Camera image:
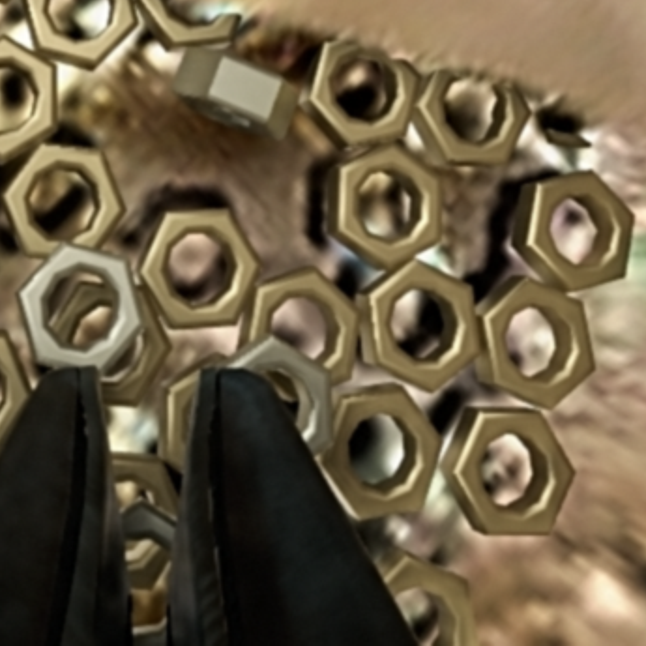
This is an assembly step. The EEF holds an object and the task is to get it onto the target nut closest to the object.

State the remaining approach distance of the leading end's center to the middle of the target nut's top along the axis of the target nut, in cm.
Unclear when looking along the axis: about 0.50 to 1.80 cm. A side view would help.
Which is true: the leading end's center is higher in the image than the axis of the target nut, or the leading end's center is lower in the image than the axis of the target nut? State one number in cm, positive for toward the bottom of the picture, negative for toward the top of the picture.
+0.18
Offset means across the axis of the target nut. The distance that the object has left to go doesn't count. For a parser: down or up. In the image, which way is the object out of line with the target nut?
down
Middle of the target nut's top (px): x=124, y=522
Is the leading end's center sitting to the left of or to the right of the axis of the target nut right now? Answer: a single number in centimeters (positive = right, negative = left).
-0.01
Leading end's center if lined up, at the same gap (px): x=144, y=548
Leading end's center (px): x=142, y=580
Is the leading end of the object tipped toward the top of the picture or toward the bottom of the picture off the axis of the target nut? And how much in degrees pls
Down, 5°
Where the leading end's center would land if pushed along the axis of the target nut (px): x=122, y=552
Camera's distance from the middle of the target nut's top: 11.9 cm
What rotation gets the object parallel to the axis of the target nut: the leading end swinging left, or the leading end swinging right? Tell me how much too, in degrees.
Left, 8°
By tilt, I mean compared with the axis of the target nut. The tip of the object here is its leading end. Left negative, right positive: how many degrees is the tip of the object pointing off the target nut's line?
8°
